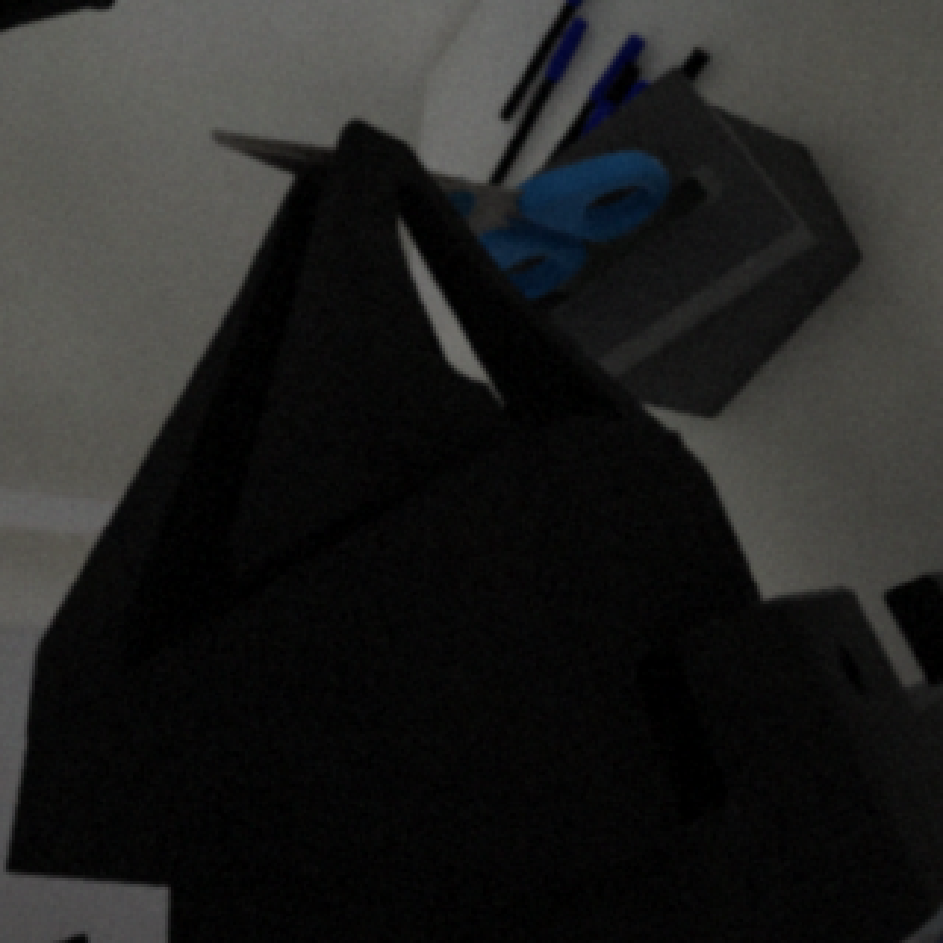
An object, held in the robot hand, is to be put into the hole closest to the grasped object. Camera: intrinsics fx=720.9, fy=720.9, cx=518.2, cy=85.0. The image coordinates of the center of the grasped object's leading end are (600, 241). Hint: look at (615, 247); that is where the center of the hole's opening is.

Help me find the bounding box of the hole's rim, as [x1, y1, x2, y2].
[531, 176, 705, 314]
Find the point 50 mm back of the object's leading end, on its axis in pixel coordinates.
(509, 216)
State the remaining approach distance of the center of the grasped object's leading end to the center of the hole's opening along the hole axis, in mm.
4 mm
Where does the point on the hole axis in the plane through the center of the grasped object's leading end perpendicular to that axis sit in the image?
(610, 245)
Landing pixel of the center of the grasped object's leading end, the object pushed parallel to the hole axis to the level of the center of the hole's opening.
(605, 242)
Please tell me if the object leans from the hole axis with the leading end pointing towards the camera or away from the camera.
towards
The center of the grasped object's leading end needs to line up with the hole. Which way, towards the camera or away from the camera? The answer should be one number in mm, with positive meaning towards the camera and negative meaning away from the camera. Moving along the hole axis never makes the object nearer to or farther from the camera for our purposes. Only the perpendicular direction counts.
3
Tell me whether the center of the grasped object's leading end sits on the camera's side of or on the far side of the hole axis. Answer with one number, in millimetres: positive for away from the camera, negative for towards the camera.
3
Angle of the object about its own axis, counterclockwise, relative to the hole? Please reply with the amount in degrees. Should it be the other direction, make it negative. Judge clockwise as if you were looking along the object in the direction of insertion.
0
